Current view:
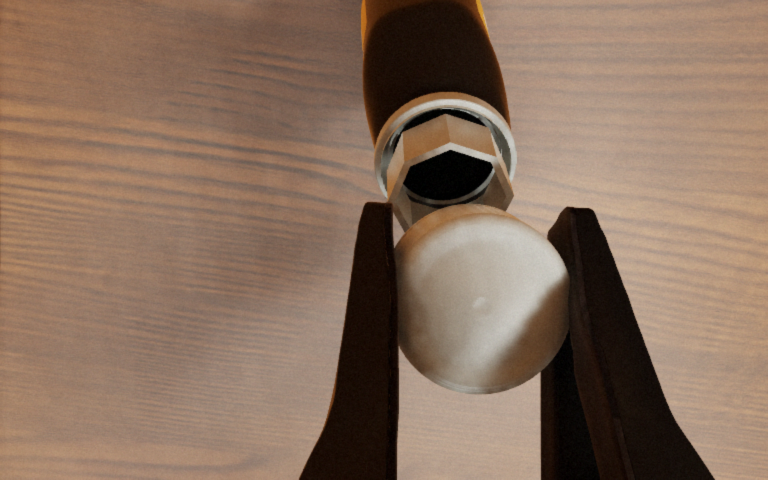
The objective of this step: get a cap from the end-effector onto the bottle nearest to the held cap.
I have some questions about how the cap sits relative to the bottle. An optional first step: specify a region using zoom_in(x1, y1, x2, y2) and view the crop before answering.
zoom_in(330, 80, 670, 420)
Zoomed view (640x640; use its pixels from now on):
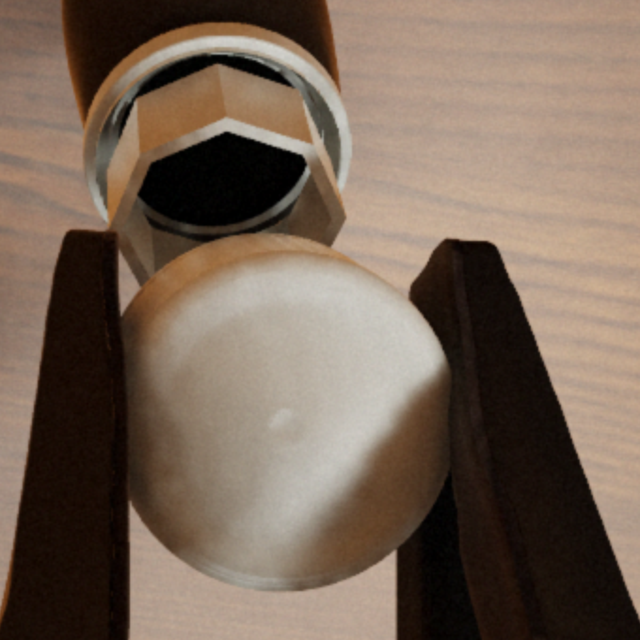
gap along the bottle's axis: 22 mm
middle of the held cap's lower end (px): (260, 392)
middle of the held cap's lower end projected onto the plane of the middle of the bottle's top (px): (239, 262)
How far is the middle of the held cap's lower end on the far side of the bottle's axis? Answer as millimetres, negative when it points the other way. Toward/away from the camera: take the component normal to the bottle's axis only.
5
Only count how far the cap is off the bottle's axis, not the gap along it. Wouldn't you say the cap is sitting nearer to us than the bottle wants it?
No
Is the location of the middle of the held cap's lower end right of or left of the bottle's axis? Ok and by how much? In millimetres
1 mm right
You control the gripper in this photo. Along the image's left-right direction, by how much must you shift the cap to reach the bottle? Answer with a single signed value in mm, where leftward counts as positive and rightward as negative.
+1 mm
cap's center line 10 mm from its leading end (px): (276, 413)
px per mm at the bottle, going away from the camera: 8.2
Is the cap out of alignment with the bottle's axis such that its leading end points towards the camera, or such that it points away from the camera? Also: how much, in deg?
27° away
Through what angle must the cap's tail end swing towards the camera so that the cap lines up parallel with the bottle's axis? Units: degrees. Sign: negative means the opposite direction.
-27
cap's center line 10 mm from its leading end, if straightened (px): (271, 463)
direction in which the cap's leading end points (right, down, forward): [-0.04, -0.12, 0.99]
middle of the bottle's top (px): (227, 223)
